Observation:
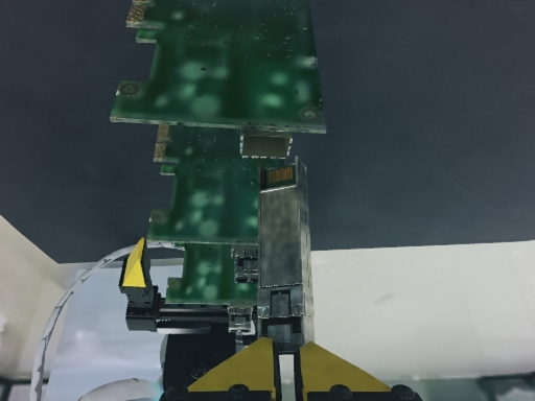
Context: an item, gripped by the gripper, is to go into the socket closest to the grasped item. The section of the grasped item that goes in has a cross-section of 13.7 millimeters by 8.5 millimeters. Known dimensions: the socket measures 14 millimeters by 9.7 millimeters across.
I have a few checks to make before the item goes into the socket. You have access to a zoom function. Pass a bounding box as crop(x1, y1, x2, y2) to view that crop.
crop(110, 100, 390, 380)
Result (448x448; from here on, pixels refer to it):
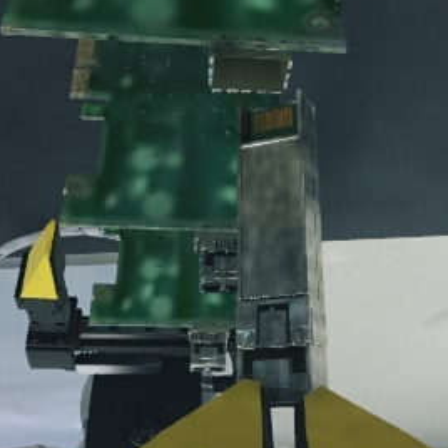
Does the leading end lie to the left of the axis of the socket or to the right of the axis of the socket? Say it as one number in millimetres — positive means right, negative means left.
+5
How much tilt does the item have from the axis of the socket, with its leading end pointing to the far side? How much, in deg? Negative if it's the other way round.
-11
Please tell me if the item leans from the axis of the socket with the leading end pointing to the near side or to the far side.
Near side
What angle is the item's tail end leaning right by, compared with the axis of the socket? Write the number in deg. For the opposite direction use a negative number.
-1
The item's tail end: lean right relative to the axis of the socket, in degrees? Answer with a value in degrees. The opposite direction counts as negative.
-1
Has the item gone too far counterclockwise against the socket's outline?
Yes
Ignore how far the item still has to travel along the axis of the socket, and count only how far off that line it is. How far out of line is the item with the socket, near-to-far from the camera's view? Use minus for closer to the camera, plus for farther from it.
+7 mm
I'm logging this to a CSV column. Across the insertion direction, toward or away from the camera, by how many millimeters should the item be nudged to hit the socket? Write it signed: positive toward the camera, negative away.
7
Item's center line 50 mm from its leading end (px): (282, 363)
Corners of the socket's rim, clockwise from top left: (214, 55), (289, 59), (282, 92), (211, 88)
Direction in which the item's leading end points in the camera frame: [-0.01, -0.93, 0.38]
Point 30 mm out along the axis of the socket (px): (252, 212)
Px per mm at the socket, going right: 5.2
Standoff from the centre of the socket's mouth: 1 mm
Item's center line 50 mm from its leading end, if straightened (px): (287, 351)
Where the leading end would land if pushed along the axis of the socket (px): (275, 96)
